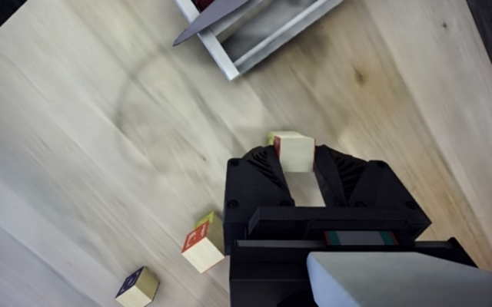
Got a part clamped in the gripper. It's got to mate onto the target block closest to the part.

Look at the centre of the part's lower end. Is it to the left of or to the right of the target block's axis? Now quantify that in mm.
0.6 mm right
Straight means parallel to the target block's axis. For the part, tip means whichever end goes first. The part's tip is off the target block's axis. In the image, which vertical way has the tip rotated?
Down
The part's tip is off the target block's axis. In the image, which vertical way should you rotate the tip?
Up
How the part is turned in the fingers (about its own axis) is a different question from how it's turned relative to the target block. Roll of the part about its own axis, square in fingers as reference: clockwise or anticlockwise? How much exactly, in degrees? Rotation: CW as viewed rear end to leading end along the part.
0 deg
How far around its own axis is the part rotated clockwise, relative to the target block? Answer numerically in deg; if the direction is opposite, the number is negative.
1
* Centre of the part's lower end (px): (289, 150)
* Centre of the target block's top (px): (287, 150)
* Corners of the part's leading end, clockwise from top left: (274, 135), (305, 136), (303, 165), (273, 165)
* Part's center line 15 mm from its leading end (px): (292, 152)
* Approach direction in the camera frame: [-0.06, -0.25, 0.97]
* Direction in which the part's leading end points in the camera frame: [-0.03, -0.14, 0.99]
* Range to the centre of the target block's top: 22.1 cm
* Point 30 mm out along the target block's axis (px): (296, 158)
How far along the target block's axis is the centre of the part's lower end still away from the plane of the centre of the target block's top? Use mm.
Unclear at this size: probably 0 to 22 mm. A closer look would help.
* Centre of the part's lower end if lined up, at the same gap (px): (288, 151)
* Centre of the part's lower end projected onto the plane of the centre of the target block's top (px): (288, 149)
